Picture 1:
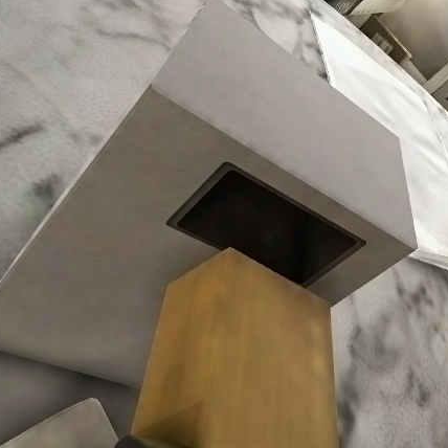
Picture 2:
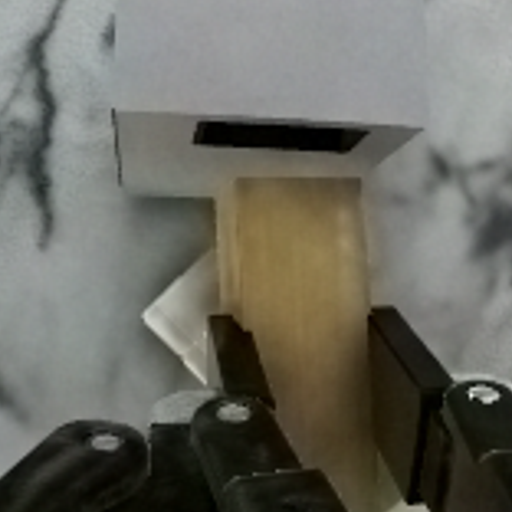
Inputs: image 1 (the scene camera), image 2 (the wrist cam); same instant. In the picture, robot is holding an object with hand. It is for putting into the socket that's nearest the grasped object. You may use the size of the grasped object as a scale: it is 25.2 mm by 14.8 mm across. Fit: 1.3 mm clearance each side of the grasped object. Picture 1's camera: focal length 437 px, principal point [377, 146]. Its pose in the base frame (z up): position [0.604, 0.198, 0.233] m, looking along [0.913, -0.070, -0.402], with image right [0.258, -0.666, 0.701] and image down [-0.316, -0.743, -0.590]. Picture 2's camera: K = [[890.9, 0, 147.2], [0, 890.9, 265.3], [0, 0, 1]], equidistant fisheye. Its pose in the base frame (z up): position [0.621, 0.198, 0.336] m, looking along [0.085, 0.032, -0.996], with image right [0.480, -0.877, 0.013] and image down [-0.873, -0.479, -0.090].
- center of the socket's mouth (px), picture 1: [270, 233]
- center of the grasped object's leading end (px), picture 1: [254, 293]
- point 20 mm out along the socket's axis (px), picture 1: [253, 340]
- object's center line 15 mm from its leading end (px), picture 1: [247, 382]
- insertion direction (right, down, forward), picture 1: [-0.07, -0.61, 0.79]
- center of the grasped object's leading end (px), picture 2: [287, 184]
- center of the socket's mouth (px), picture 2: [277, 137]
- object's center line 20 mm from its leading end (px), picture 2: [293, 289]
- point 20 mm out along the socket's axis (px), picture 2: [276, 245]
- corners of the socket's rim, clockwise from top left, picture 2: [206, 122], [362, 131], [340, 151], [199, 144]
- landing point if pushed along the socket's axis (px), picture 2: [287, 147]
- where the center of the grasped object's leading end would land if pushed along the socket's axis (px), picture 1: [260, 260]
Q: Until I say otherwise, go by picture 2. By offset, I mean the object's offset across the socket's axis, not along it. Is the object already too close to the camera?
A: No
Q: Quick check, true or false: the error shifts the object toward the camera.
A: False
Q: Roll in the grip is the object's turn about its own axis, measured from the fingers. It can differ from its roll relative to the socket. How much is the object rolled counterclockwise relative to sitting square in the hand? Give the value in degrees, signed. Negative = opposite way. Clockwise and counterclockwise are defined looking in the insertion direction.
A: -10
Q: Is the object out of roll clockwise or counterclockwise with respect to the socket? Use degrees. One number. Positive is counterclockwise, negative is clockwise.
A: -10
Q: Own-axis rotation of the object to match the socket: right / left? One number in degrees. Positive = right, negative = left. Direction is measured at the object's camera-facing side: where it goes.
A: -10
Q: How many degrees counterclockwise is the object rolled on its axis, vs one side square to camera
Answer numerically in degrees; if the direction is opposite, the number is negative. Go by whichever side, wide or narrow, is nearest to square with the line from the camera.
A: -21
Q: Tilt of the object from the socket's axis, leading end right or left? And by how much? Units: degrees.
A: 5° left
